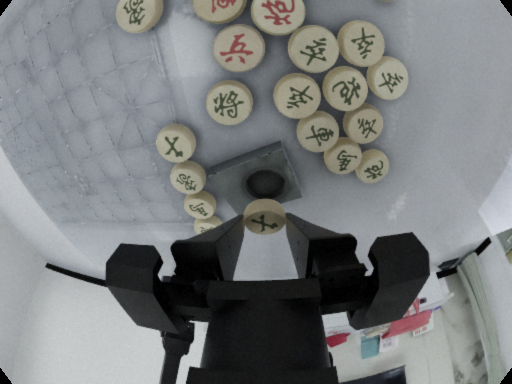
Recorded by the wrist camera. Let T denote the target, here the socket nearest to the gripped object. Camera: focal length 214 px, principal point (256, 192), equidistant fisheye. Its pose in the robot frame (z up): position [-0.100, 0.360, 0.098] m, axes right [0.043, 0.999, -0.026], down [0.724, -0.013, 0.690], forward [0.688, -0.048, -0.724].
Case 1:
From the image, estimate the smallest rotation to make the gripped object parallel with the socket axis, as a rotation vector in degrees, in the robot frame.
[1, -1, 0]

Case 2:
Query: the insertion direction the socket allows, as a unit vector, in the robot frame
[0.00, 0.00, -1.00]

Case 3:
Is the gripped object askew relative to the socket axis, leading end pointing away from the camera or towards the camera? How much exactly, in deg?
Towards, 1°

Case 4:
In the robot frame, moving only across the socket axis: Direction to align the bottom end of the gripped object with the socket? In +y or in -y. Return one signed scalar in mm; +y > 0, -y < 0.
1.0

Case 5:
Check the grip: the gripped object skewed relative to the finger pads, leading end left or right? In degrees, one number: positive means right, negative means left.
0

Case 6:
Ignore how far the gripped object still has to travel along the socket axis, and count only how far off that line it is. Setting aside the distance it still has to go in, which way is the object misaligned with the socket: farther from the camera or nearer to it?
Farther

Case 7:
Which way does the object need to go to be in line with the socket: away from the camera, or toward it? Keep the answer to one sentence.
It needs to go toward the camera.
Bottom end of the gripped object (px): (264, 211)
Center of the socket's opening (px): (265, 185)
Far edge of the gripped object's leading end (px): (264, 223)
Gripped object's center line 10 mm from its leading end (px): (264, 220)
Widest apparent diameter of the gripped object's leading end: 39 px
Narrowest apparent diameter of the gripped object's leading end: 26 px
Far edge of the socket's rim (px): (265, 199)
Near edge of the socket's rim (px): (265, 169)
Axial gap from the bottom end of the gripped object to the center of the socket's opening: 28.6 mm
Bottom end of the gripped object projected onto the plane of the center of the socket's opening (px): (264, 189)
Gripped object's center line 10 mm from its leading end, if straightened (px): (264, 220)
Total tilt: 1°
